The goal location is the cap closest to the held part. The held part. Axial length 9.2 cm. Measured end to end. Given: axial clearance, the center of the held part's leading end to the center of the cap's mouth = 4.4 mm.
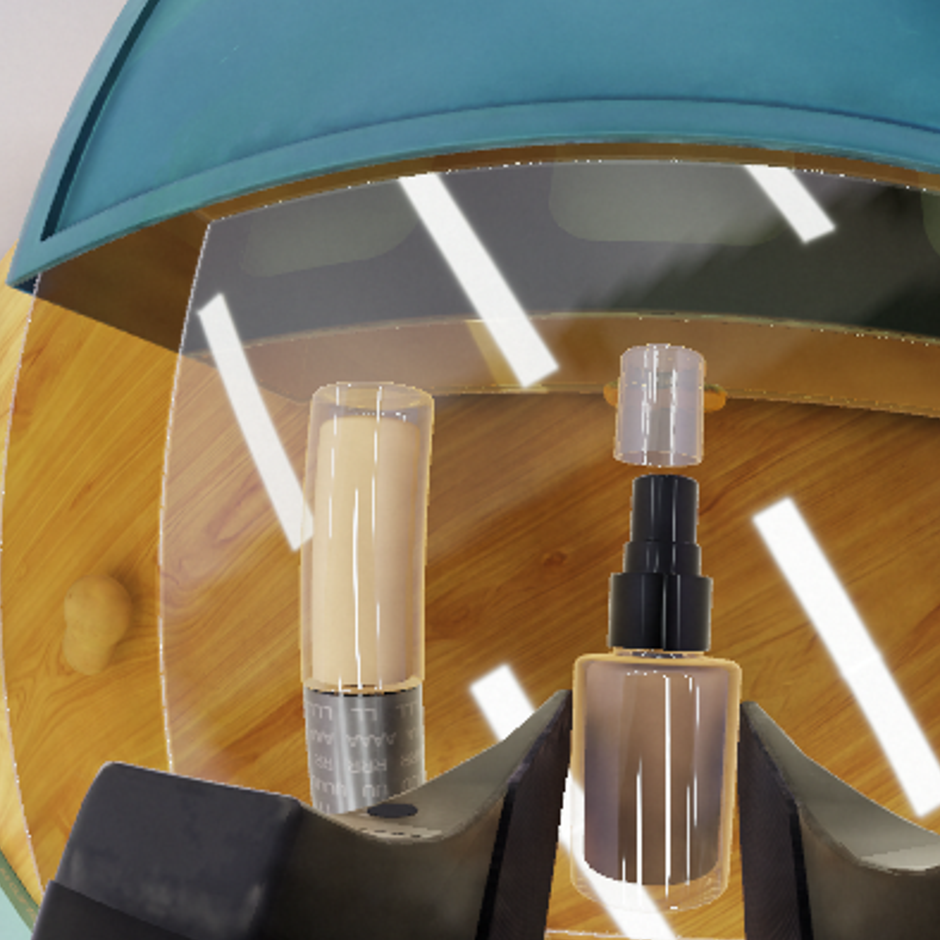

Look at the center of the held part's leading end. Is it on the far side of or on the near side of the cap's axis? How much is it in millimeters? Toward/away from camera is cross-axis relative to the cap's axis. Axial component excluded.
Unclear from this view: probably between 1.0 mm to the near side and 12.0 mm to the far side. I'd look again from closer, or from another side.
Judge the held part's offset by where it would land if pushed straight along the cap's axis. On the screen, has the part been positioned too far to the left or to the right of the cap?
It has been positioned too far to the right.
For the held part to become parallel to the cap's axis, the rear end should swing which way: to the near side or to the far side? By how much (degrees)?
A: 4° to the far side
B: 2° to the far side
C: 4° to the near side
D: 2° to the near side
A
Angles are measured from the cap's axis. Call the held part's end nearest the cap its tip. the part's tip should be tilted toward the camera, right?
yes
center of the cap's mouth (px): (658, 459)
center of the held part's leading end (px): (665, 480)
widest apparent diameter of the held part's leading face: 66 px
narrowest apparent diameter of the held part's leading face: 14 px
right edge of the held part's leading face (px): (698, 482)
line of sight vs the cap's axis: 80°
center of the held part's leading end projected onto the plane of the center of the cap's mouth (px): (666, 461)
